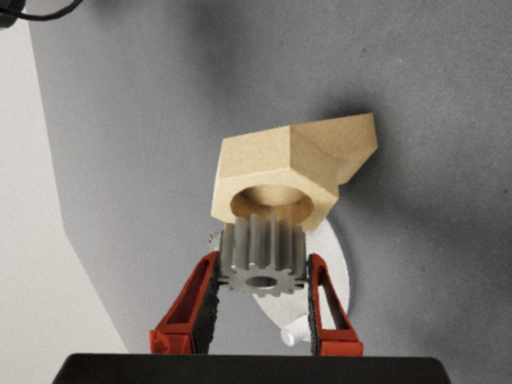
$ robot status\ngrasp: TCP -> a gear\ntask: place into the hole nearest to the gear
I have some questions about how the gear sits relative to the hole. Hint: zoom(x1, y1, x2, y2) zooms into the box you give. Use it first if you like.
zoom(180, 140, 340, 300)
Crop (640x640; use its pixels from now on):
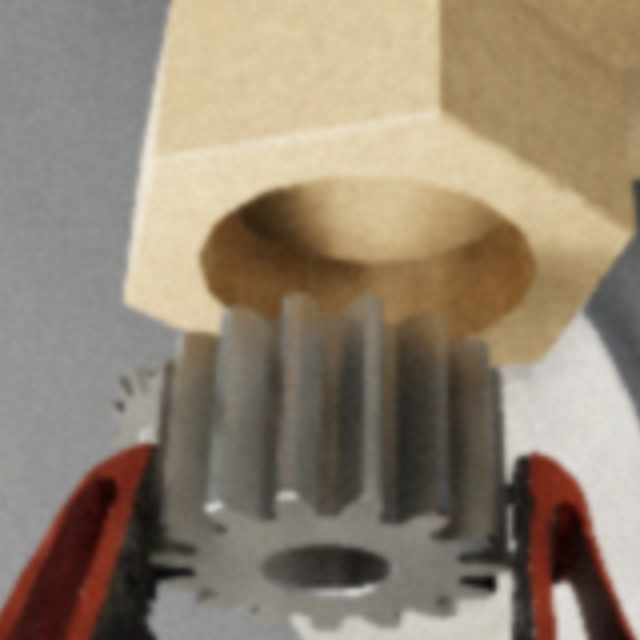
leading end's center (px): (332, 379)
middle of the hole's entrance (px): (366, 272)
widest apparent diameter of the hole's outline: 338 px
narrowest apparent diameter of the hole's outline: 176 px
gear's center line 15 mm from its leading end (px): (329, 489)
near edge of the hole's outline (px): (371, 175)
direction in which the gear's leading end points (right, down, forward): [0.04, -0.82, 0.57]

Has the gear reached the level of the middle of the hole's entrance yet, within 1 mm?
no
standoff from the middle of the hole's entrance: 13.3 mm
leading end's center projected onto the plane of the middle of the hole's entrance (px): (335, 288)
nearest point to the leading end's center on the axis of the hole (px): (364, 363)

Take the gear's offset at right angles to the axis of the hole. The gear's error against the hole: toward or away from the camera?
Away

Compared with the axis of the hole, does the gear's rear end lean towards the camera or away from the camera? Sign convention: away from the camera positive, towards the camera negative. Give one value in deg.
-1
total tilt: 1°
